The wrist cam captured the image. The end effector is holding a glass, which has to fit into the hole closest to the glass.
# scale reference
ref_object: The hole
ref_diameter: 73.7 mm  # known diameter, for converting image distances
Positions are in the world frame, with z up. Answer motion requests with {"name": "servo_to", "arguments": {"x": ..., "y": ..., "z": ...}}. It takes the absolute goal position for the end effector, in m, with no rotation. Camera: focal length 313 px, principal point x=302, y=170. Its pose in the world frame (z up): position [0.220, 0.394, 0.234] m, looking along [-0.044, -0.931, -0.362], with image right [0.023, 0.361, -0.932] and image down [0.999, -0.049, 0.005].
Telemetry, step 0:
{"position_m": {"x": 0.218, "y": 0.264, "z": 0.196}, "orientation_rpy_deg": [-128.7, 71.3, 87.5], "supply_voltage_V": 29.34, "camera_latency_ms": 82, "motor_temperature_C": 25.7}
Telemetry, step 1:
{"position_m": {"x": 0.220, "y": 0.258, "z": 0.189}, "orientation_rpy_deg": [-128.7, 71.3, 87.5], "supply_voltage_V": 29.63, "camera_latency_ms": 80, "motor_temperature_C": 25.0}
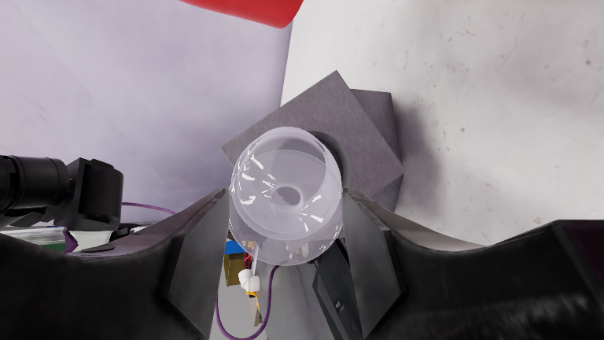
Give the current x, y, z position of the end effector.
{"x": 0.220, "y": 0.258, "z": 0.189}
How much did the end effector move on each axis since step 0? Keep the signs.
{"x": 0.002, "y": -0.006, "z": -0.007}
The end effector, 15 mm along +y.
{"name": "servo_to", "arguments": {"x": 0.220, "y": 0.273, "z": 0.189}}
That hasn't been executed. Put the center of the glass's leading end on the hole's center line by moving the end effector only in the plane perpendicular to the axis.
{"name": "servo_to", "arguments": {"x": 0.221, "y": 0.265, "z": 0.167}}
